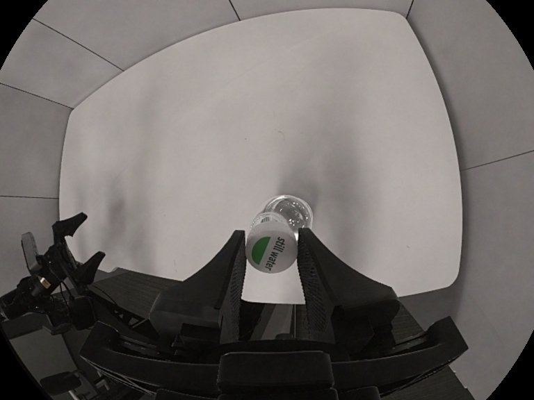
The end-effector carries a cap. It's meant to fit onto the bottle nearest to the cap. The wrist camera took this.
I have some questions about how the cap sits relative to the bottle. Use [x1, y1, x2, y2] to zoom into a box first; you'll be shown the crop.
[240, 210, 340, 310]
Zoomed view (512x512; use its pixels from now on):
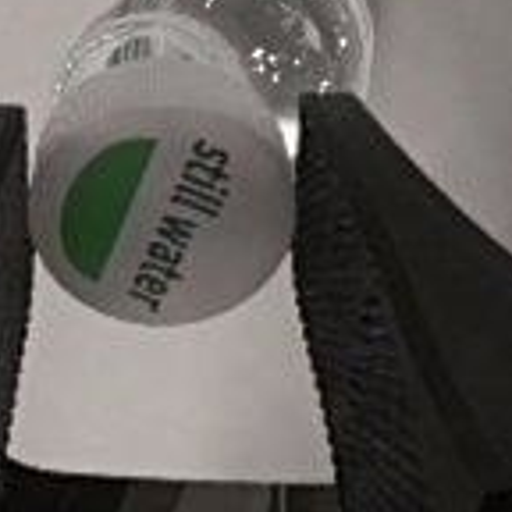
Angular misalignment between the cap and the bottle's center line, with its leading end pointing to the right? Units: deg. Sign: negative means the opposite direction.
-11
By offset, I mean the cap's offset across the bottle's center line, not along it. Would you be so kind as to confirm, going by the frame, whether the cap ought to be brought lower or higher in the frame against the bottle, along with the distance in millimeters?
Higher, 5 mm
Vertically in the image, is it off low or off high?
Low
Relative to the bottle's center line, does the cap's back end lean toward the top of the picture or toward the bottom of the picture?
Down
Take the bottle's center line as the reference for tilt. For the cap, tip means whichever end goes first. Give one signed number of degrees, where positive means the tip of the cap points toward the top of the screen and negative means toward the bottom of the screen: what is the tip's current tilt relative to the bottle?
19
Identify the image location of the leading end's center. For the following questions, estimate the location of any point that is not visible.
[161, 172]
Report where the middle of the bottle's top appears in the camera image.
[136, 117]
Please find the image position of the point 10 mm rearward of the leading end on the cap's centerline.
[162, 215]
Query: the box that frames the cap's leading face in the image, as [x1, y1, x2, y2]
[34, 57, 288, 274]
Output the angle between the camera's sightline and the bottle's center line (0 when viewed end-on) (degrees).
15 deg
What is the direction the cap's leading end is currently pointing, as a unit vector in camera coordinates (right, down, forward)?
[0.02, -0.31, 0.95]
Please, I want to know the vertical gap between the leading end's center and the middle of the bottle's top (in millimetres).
11 mm
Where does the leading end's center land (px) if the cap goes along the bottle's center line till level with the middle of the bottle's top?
[178, 157]
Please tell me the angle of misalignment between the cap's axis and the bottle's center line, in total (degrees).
23 deg
